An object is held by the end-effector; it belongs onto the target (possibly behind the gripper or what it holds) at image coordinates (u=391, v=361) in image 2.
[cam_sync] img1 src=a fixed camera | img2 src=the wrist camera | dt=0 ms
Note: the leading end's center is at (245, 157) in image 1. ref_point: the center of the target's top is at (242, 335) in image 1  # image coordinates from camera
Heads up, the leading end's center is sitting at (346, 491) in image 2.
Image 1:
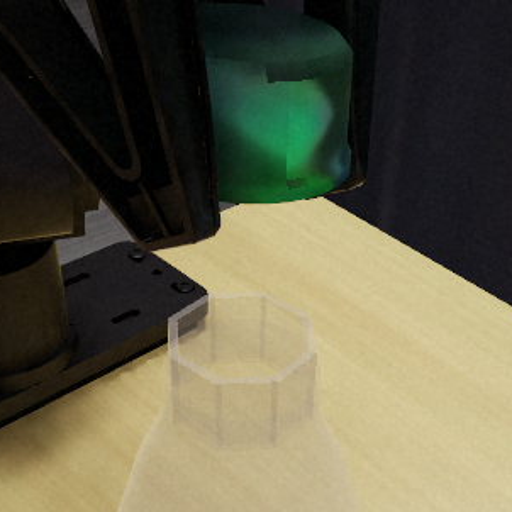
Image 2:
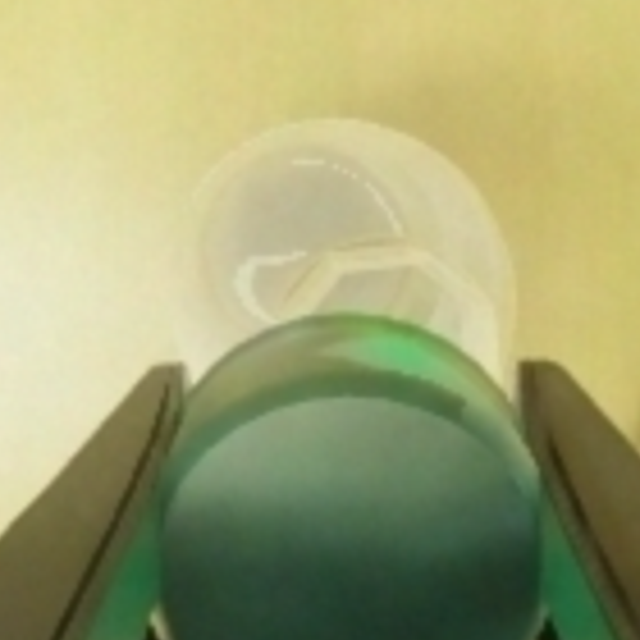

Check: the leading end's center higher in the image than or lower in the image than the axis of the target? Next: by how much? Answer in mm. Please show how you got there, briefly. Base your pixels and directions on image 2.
Leading end at (346, 491), target at (391, 361)
Gap along the axis ≈ 26.5 mm
Pushed straight on, it lands at (327, 427)
Its miss has a component of 65.6 px toward the bottom of the picture
Scale that way ≈ 8.99 px/mm
Offset = 65.6 / 8.99 = 7.3 mm
Answer: 7.3 mm lower

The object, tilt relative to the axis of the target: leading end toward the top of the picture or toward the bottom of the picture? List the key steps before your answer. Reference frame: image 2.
Leading end at (346, 491)
10 mm back along its center line: (348, 534)
If it were straight, that would be at (356, 525)
The difference has a component of 8.9 px toward the bottom of the picture
At about 12.04 px/mm, that's 8.9 / 12.04 = 0.7 mm
Its tail end leans asin(0.7 / 10) = 4° that way, so its leading end points toward the top of the picture
Answer: up

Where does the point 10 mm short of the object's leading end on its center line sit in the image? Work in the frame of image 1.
(245, 91)

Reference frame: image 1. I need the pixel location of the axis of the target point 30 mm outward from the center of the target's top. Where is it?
(244, 170)

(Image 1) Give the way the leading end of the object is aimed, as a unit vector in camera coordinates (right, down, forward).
[-0.12, 0.79, 0.60]

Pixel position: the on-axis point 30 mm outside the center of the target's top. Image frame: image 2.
(434, 416)

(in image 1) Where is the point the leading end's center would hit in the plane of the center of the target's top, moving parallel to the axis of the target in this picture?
(243, 298)

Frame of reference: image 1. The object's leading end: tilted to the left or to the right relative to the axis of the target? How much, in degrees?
0°
